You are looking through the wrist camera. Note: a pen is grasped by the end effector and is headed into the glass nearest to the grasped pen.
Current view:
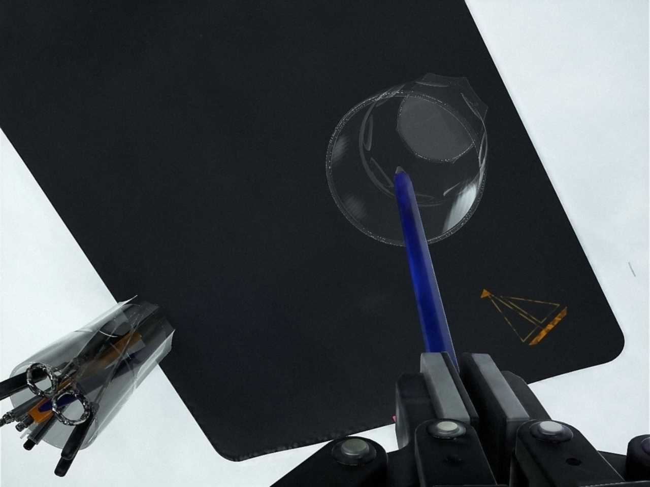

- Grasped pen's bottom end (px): [398, 165]
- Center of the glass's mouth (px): [402, 172]
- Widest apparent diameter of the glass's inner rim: 152 px
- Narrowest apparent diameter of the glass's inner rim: 143 px
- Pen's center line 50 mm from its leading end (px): [409, 212]
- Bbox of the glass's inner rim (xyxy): [330, 96, 479, 242]
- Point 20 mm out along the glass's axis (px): [393, 185]
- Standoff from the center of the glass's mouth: 4 mm
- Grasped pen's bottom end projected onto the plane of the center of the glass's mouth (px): [400, 162]
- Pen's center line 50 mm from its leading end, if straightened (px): [372, 199]
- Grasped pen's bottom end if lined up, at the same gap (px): [400, 175]
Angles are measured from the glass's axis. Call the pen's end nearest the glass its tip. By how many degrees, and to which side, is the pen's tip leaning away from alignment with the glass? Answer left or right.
17.3 degrees, left
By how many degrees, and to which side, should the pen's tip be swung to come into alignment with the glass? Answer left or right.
17.3 degrees, right
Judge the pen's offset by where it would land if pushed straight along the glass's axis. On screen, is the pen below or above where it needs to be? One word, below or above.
above
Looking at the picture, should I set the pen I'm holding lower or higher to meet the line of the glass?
lower
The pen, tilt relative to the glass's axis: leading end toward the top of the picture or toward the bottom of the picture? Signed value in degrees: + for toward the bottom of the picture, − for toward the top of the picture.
-5.7
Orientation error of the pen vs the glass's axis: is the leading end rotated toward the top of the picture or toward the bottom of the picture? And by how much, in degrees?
Up, 5.7°
